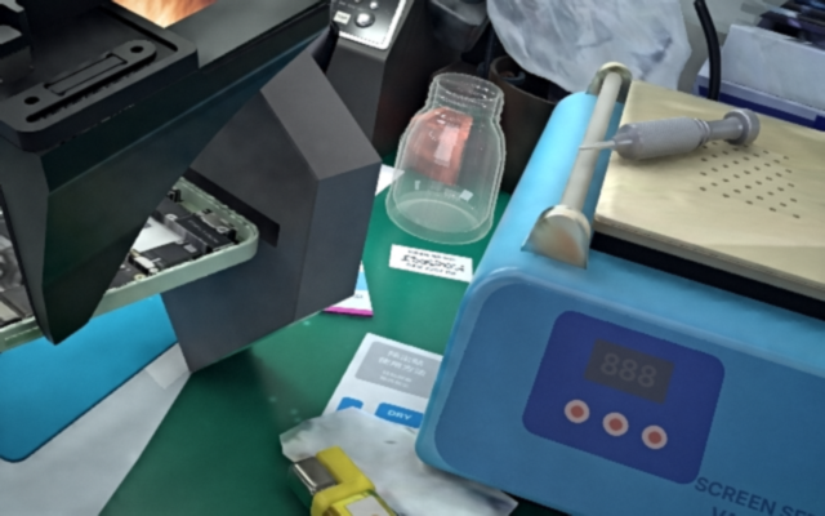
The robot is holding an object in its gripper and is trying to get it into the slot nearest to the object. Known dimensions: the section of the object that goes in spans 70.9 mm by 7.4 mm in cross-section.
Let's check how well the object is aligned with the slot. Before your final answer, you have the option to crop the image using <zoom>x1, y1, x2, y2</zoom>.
<zoom>0, 20, 440, 460</zoom>
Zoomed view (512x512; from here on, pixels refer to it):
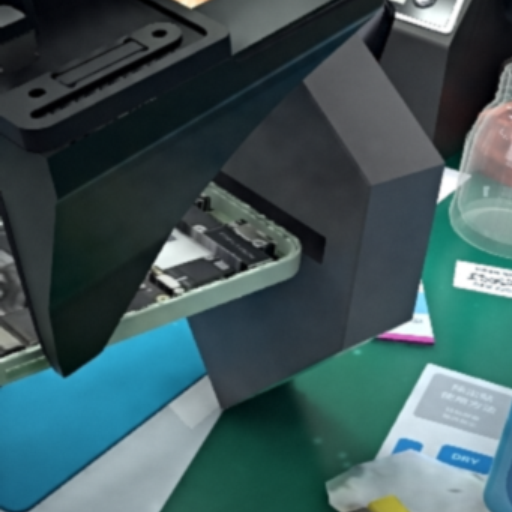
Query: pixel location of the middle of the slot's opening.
[245, 200]
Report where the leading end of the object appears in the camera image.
[239, 209]
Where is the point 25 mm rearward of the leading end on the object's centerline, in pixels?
[175, 228]
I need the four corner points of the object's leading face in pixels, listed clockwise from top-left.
[181, 160], [304, 241], [301, 261], [179, 180]
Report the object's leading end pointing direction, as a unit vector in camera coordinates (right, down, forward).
[0.61, -0.27, 0.74]
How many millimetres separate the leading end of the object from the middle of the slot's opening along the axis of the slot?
2 mm
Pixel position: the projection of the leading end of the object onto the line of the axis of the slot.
[239, 202]
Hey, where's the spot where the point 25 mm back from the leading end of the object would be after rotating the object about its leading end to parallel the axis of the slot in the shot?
[174, 228]
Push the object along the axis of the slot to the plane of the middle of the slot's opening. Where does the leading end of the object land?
[245, 207]
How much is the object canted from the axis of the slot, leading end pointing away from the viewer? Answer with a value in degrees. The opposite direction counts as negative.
1.2
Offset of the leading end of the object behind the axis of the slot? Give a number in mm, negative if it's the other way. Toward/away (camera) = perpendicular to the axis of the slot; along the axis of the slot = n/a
1
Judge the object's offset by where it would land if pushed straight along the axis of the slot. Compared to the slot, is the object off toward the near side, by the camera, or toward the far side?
Toward the far side, 1 mm.
